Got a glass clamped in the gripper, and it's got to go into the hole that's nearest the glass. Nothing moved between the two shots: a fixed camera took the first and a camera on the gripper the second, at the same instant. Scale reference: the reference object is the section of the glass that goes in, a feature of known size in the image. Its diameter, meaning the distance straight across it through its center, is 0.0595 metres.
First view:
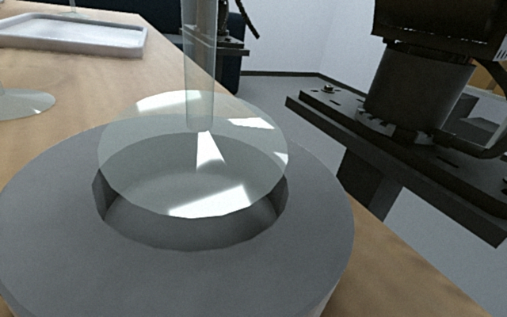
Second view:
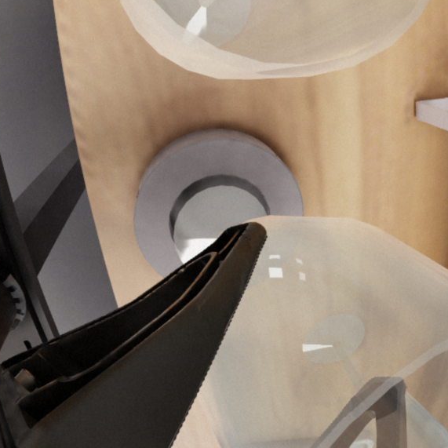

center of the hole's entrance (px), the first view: (198, 174)
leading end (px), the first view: (199, 138)
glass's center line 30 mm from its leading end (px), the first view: (199, 48)
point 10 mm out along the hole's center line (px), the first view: (199, 150)
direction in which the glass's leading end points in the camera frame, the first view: [-0.15, 0.70, 0.70]
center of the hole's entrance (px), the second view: (220, 223)
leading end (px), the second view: (222, 234)
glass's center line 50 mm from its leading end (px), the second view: (242, 257)
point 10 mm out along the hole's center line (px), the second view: (222, 230)
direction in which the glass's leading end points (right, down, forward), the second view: [-0.20, -0.03, 0.98]
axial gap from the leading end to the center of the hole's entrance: 14.0 mm
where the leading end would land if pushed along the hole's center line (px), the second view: (220, 224)
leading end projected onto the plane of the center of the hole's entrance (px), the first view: (198, 173)
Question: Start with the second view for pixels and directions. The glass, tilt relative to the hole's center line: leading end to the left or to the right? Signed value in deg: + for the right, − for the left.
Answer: -7
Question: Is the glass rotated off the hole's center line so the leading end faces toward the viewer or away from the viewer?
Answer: away
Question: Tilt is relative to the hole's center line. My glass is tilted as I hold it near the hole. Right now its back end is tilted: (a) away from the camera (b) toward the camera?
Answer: b
